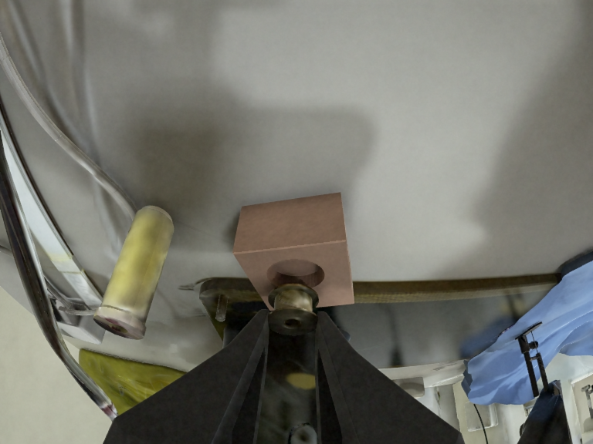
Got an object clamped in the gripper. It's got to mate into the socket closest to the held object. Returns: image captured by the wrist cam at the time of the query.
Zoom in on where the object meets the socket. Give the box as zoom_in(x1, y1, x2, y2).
zoom_in(230, 220, 350, 340)
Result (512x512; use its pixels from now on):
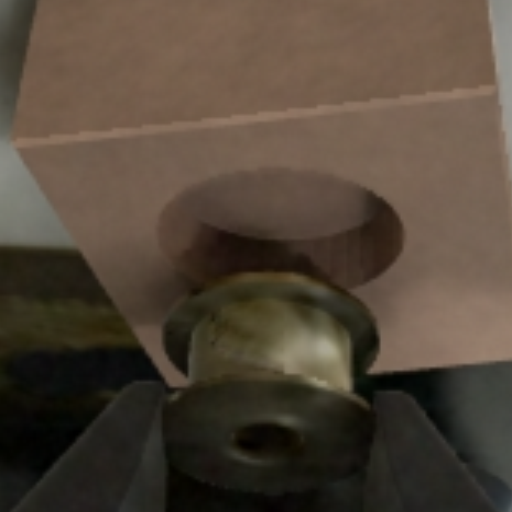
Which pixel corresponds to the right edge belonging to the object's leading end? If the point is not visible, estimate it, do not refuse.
[379, 340]
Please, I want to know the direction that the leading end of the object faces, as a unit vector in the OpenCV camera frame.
[0.02, -0.65, 0.76]
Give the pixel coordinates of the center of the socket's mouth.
[280, 239]
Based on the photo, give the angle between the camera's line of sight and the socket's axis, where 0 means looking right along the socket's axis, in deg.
58°
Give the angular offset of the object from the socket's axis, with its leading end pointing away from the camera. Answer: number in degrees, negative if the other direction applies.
7
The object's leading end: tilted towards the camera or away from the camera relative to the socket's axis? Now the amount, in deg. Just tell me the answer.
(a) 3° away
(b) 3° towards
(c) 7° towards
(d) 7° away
d
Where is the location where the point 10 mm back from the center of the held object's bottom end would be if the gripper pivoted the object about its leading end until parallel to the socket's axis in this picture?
[268, 433]
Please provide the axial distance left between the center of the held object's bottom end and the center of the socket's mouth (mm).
5.3 mm
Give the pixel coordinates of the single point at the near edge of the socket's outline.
[282, 168]
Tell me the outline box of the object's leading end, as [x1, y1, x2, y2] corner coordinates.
[163, 272, 379, 394]
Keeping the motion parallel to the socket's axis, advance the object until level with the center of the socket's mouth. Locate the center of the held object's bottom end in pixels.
[272, 289]
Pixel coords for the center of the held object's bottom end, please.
[271, 337]
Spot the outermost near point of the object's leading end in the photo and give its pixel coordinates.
[273, 271]
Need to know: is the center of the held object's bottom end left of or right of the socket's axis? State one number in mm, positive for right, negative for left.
-0.5
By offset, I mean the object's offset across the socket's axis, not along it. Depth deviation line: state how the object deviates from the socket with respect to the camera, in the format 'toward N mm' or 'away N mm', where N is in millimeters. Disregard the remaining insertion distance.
away 9.2 mm
